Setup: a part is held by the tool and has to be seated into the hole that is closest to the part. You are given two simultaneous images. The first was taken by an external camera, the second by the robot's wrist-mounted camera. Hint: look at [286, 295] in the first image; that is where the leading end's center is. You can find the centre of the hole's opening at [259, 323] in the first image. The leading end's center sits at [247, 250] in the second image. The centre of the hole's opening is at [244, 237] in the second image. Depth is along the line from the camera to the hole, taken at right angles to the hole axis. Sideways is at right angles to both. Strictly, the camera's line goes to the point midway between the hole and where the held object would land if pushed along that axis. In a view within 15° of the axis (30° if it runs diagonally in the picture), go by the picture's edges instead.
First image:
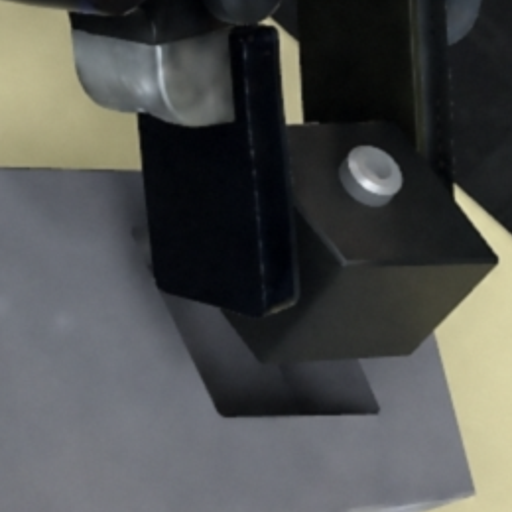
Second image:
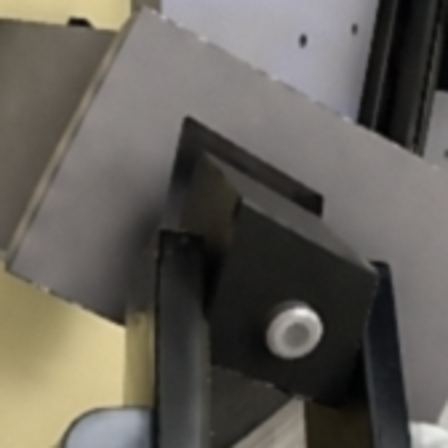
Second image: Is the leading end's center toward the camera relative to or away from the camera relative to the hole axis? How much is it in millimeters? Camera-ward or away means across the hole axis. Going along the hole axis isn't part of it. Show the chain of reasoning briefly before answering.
The second image: leading end at [247, 250], hole at [244, 237]
The first image: leading end at [286, 295], hole at [259, 323]
Let g be the gap along the axis, d the offset away from the second image's camera, and s the offset downward in the second image
s ≈ 2.0 mm
In the second image it looks 1.1 mm out along the axis: 0.3 g + 0.95 d - 0.02 s = 1.1
In the first image it looks 5.1 mm out along the axis: 0.67 g - 0.73 d + 0.14 s = 5.1
Solving: g = 6.3 mm, d = -0.8 mm
So: 0.8 mm toward
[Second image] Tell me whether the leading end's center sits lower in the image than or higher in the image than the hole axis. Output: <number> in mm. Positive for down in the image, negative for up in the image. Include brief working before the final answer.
Leading end at [247, 250], hole at [244, 237]
Gap along the axis ≈ 6.4 mm
Pushed straight in, it lands at [236, 246]
Its miss has a component of 11.2 px down in the image
Scale that way ≈ 5.62 px/mm
Offset = 11.2 / 5.62 = 2.0 mm
So: 2.0
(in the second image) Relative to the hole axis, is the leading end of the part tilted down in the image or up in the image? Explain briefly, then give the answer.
Leading end at [247, 250]
20 mm back along its center line: [284, 300]
If it were straight, that would be at [287, 263]
The difference has a component of 36.2 px down in the image
At about 6.8 px/mm, that's 36.2 / 6.8 = 5.3 mm
Its tail end leans asin(5.3 / 20) = 15° that way, so its leading end points up in the image
So: Up
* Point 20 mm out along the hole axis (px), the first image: [348, 278]
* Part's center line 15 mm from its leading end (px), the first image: [336, 235]
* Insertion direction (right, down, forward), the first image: [-0.59, 0.34, 0.74]
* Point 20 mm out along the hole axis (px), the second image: [282, 248]
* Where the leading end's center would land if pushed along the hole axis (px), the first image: [259, 309]
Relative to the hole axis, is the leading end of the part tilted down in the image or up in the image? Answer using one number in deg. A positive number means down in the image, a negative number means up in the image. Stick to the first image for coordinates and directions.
16
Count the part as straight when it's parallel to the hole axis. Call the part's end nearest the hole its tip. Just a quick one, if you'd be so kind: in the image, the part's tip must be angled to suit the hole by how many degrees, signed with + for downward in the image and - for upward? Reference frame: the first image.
-16°
